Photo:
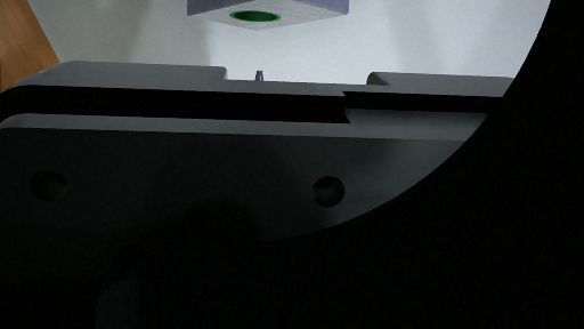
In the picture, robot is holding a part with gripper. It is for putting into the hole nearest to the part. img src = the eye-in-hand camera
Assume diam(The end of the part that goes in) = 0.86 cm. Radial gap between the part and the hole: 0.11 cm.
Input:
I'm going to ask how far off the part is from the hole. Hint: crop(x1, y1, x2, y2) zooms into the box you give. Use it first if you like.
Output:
crop(180, 0, 300, 120)
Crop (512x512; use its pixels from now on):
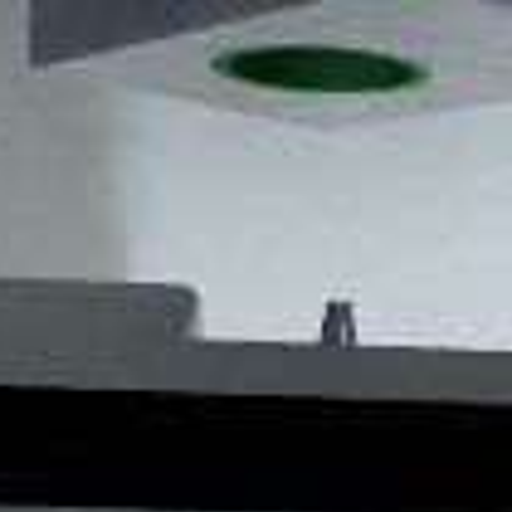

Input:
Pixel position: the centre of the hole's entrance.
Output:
[320, 70]

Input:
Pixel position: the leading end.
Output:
[339, 302]

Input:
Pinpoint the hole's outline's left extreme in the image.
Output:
[226, 65]

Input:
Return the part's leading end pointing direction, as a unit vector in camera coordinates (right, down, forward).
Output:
[0.03, -1.00, -0.07]

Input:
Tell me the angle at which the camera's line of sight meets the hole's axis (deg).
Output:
78°

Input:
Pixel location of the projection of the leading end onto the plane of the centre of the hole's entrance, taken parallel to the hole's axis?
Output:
[349, 64]
